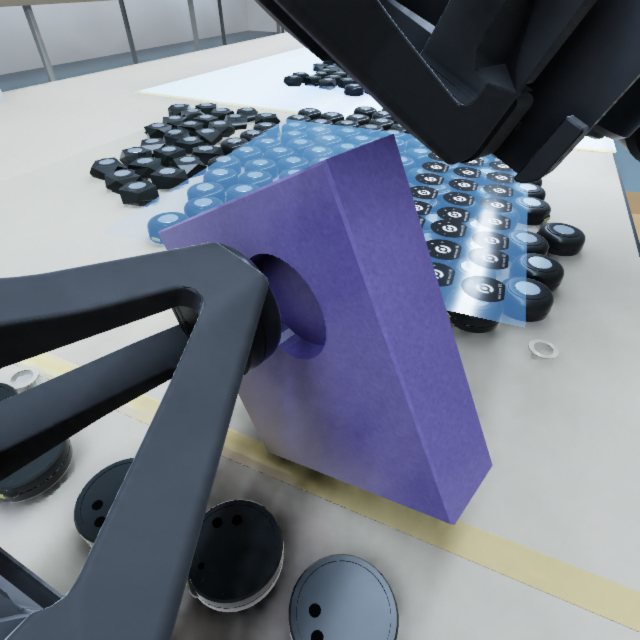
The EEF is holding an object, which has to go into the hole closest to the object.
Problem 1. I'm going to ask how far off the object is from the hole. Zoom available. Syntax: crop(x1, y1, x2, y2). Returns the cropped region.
crop(120, 60, 470, 410)
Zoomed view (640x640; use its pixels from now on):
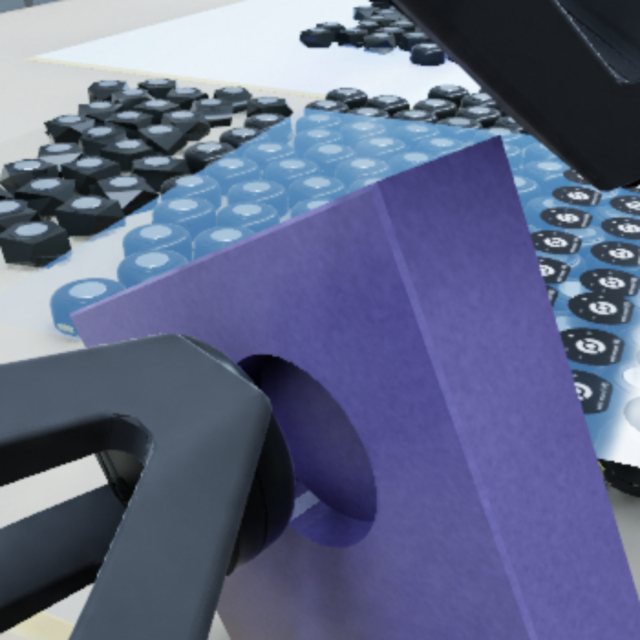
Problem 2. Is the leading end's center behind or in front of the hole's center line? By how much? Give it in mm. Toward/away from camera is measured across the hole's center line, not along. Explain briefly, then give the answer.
Leading end at [233, 430], hole at [294, 455]
Gap along the axis ≈ 9.9 mm
Pushed straight in, it lands at [289, 399]
Its miss has a component of 25.2 px toward the viewer
Scale that way ≈ 3.93 px/mm
Offset = 25.2 / 3.93 = 6.4 mm
Answer: In front, 6.4 mm
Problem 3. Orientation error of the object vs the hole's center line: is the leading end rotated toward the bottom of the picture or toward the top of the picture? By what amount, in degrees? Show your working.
Leading end at [233, 430]
10 mm back along its center line: [170, 466]
If it were straight, that would be at [170, 466]
The difference has a component of 0.7 px toward the top of the picture
At about 8.35 px/mm, that's 0.7 / 8.35 = 0.1 mm
Its back end leans asin(0.1 / 10) = 1° that way, so its leading end points toward the bottom of the picture
Answer: Down, 1°
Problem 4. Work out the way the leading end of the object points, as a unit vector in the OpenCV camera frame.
[0.67, -0.46, 0.58]
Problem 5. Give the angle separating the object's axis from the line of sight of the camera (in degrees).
61°
